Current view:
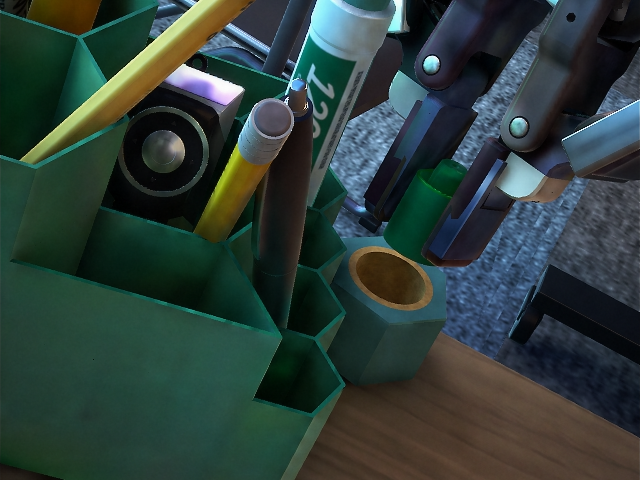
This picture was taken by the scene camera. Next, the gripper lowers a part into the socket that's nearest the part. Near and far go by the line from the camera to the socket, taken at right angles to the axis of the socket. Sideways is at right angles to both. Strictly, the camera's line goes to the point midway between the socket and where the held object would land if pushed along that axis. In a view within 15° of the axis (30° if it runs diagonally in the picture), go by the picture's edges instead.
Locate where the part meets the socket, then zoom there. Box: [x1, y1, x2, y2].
[280, 120, 530, 370]
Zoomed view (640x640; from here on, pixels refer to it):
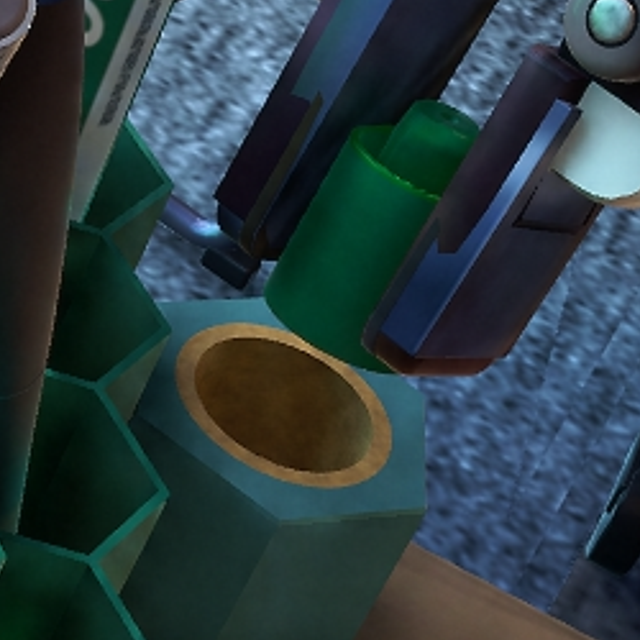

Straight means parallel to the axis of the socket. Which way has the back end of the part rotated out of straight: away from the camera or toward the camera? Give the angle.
Away from the camera, 13°

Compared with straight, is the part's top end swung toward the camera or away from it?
The top end is swung away from the camera.

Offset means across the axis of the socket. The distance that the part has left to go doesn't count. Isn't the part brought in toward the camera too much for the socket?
No

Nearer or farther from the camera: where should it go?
nearer

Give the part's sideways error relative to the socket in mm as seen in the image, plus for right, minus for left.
+1.6 mm

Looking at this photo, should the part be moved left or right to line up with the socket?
It should be moved left.
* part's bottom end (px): (341, 326)
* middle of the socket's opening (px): (284, 403)
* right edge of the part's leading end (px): (420, 366)
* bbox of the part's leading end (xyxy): [262, 277, 421, 376]
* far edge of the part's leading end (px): (356, 298)
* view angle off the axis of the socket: 54 degrees
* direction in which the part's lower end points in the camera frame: [-0.40, 0.83, 0.39]
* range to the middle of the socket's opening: 37.4 cm
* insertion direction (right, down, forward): [-0.34, 0.73, 0.59]
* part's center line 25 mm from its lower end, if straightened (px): (434, 153)
